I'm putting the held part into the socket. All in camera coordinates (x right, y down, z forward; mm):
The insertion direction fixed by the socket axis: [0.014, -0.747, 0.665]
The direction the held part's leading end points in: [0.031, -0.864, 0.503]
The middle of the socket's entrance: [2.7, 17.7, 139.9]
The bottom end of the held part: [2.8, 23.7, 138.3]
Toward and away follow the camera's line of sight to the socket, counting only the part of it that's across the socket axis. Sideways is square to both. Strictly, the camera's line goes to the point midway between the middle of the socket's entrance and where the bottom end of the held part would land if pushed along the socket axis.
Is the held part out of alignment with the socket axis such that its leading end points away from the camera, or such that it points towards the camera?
towards

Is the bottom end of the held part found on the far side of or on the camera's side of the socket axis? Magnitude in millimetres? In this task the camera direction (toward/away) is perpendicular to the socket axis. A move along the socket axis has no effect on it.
far side, 2.8 mm

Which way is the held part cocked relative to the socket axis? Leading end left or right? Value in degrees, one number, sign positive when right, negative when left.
1.1
